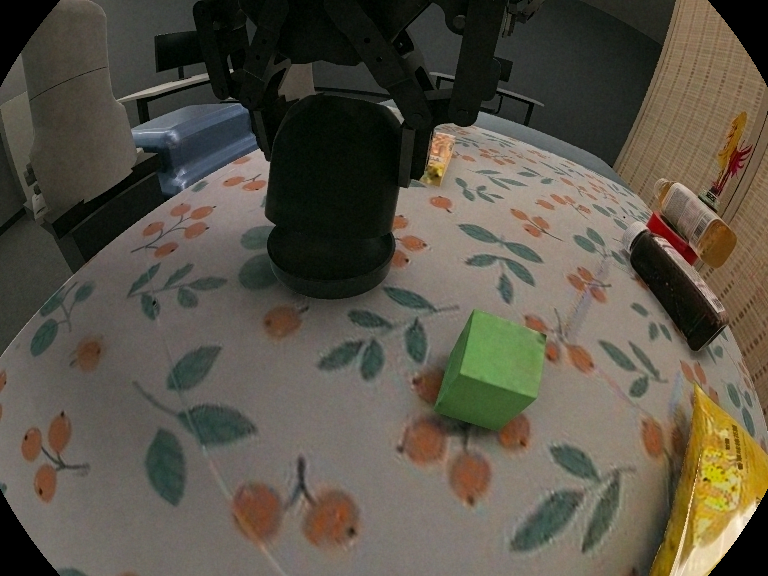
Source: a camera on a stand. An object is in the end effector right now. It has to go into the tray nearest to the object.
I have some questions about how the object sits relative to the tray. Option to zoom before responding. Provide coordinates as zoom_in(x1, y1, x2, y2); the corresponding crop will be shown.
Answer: zoom_in(170, 30, 500, 360)
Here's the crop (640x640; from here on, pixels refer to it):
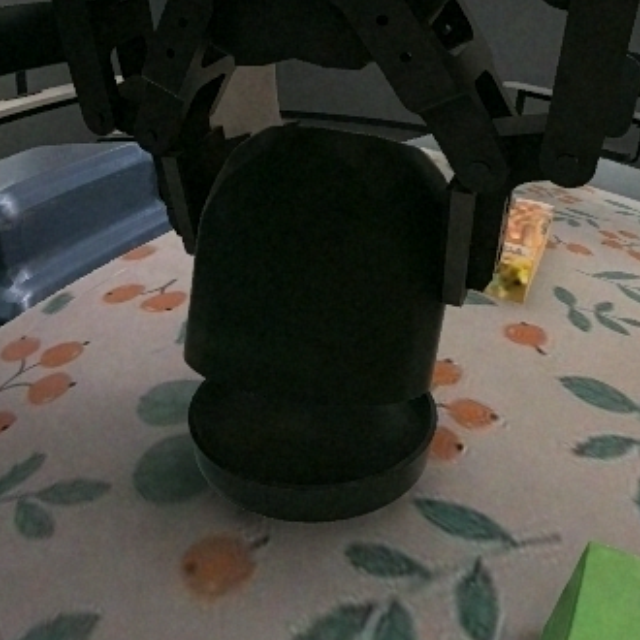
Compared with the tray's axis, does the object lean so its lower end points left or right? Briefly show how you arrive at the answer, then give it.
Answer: Lower end at (308, 359)
50 mm back along its center line: (334, 197)
If it were straight, that would be at (314, 202)
The difference has a component of 20.2 px right
At about 3.63 px/mm, that's 20.2 / 3.63 = 5.6 mm
Its tail end leans asin(5.6 / 50) = 6° that way, so its lower end points left
Answer: Left
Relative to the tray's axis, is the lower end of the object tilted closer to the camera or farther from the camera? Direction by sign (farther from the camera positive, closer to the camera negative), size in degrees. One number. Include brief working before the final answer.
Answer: If it were straight, the object would be seen about 59° from end-on
It's seen about 74° from end-on
Its tail end leans 74 - 59 = 15° farther from the camera, so its lower end points closer to the camera
Answer: -15
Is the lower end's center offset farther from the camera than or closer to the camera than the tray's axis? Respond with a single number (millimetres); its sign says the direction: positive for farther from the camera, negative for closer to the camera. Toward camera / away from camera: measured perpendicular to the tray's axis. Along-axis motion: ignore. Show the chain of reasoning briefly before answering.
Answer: Lower end at (308, 359), tray at (313, 403)
Gap along the axis ≈ 19.5 mm
Pushed straight in, it lands at (308, 410)
Its miss has a component of 7.4 px closer to the camera
Scale that way ≈ 1.76 px/mm
Offset = 7.4 / 1.76 = 4.2 mm
Answer: -4.2
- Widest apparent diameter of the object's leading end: 249 px
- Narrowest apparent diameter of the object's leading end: 73 px
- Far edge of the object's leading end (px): (306, 330)
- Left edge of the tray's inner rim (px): (195, 404)
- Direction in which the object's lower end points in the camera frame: [-0.19, 0.86, 0.47]
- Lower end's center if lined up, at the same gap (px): (314, 352)
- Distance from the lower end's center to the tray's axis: 4.5 mm
